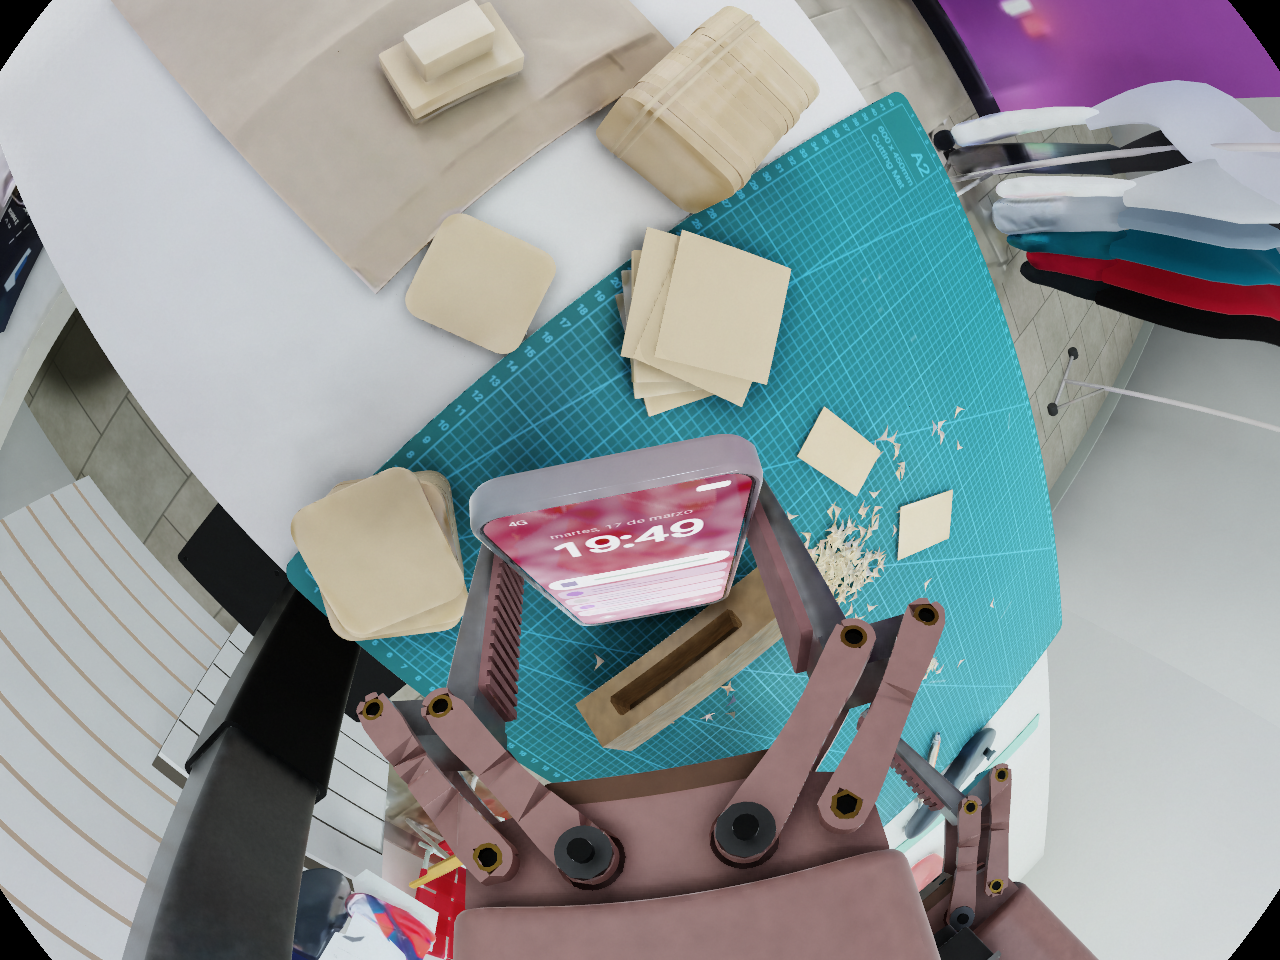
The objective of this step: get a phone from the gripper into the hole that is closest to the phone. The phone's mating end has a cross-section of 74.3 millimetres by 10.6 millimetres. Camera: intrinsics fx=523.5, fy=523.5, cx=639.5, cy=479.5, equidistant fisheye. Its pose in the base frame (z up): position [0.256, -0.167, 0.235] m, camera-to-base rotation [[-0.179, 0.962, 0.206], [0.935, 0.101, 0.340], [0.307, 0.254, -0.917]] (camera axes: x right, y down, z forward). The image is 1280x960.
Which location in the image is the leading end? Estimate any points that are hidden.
[652, 605]

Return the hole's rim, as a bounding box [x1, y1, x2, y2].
[608, 607, 744, 717]

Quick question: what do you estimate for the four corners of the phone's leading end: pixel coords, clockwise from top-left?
[589, 606], [711, 583], [716, 603], [592, 626]

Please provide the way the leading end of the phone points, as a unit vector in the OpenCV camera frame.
[0.09, 0.43, 0.90]

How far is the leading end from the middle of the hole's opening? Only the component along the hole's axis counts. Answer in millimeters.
7.5 mm

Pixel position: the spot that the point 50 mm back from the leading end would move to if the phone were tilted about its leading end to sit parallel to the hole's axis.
[622, 569]

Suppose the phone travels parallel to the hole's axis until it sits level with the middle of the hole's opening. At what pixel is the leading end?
[656, 610]

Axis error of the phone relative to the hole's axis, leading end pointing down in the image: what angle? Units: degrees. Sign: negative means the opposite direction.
-7

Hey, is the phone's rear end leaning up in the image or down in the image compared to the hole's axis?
down

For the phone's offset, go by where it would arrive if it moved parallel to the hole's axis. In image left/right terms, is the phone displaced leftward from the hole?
Yes

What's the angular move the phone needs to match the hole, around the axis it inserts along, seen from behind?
26 degrees counterclockwise

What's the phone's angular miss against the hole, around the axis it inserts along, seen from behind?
26 degrees clockwise

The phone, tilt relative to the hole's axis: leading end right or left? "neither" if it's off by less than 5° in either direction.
left

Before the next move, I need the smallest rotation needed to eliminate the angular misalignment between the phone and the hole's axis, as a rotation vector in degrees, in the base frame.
[10, -6, 4]

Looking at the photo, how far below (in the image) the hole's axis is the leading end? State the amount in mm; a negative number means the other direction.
-28.3

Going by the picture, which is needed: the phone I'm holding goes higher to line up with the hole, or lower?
lower

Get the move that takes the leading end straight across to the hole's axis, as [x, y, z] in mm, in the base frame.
[16.7, 5.1, 24.3]
